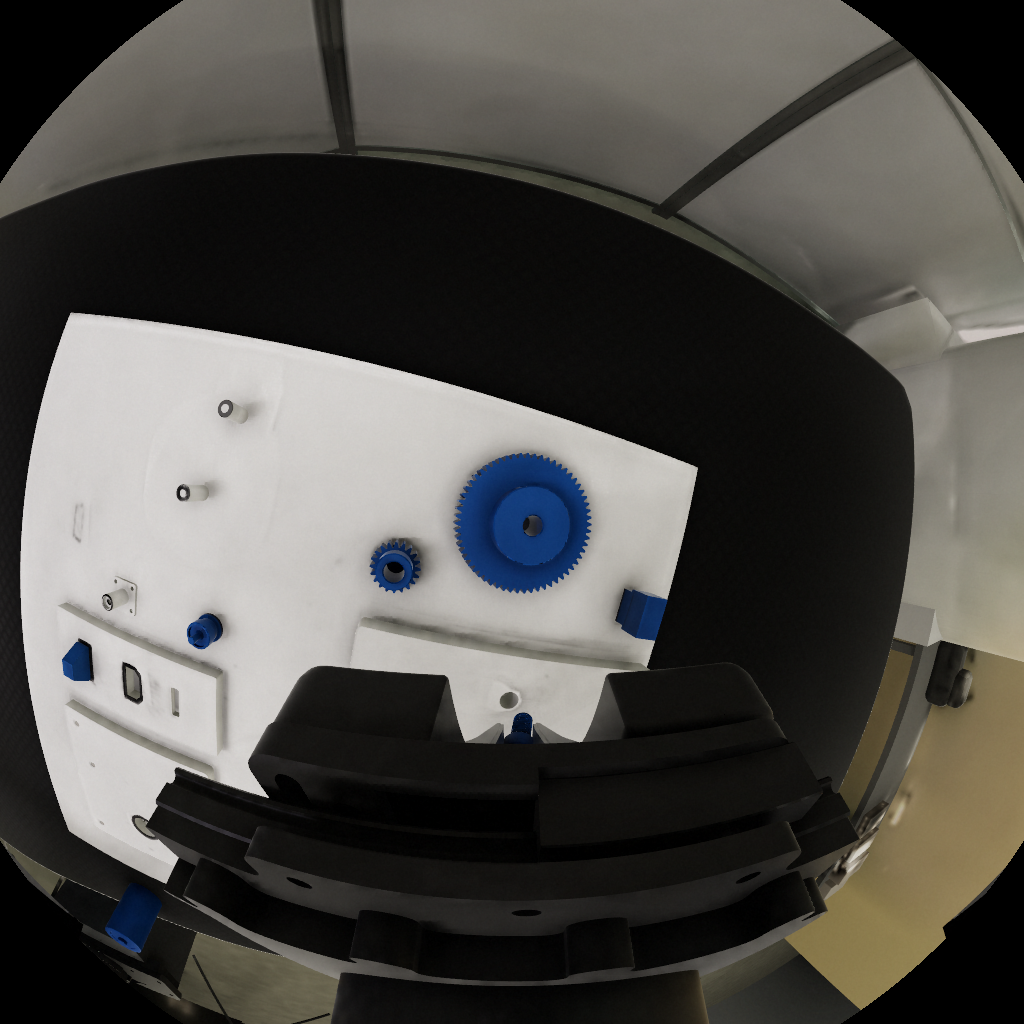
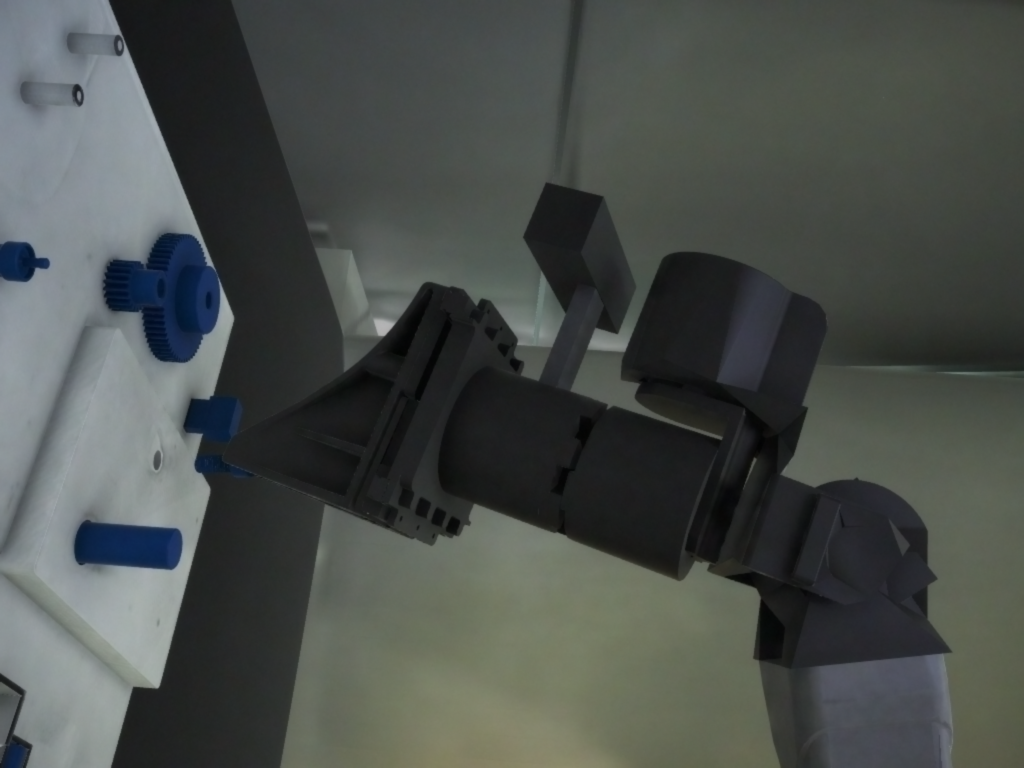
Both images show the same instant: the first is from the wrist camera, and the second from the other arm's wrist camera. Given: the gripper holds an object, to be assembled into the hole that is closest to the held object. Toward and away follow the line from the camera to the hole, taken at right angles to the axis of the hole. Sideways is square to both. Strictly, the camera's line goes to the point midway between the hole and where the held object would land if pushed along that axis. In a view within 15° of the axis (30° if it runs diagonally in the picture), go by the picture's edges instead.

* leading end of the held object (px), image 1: [523, 719]
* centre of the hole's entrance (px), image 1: [509, 700]
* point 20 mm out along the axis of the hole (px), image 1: [519, 721]
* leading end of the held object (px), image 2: [199, 464]
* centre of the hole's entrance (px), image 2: [157, 460]
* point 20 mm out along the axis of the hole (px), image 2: [200, 463]
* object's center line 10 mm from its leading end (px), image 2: [218, 463]
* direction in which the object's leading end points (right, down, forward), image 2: [-0.94, 0.05, 0.35]
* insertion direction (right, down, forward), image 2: [-1.00, -0.07, 0.05]
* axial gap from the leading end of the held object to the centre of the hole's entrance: 19 mm
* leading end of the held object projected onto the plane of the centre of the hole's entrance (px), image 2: [159, 461]
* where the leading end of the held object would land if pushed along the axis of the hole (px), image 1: [513, 700]
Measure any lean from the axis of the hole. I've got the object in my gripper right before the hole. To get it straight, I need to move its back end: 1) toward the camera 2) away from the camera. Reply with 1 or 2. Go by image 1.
2
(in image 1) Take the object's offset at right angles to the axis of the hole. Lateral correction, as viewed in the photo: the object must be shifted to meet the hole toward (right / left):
Left
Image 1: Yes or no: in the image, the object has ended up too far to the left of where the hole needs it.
No
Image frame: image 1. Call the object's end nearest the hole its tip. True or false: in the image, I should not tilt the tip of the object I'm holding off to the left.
False
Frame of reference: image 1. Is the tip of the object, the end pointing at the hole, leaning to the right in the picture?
Yes
